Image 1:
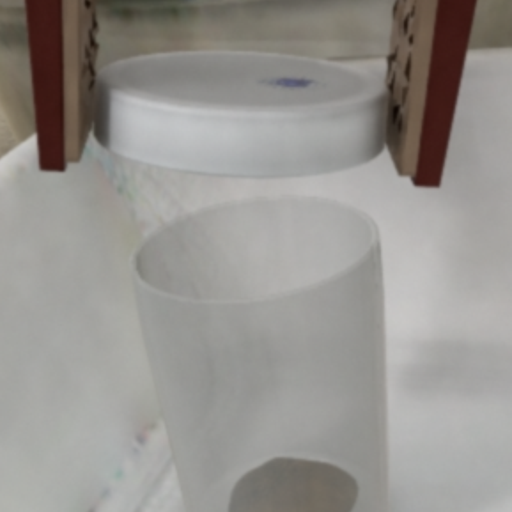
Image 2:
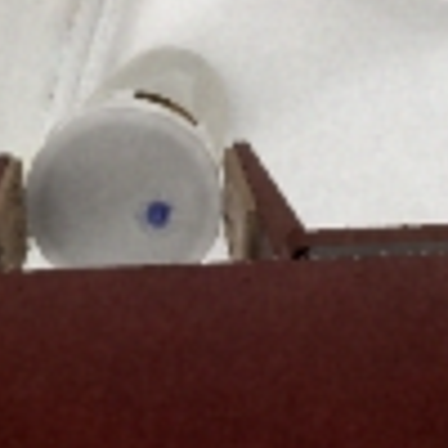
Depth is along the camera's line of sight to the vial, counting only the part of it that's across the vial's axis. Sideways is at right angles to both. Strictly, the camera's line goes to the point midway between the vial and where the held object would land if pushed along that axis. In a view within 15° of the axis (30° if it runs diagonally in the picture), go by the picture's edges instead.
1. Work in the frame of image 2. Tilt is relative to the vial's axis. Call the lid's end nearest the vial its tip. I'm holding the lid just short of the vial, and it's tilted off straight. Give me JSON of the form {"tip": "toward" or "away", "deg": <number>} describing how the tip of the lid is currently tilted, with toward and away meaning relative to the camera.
{"tip": "away", "deg": 8}
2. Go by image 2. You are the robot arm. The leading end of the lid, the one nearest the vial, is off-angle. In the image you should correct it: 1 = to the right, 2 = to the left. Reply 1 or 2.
1
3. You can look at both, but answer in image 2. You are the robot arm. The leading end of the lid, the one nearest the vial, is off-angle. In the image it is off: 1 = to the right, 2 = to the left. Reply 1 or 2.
2
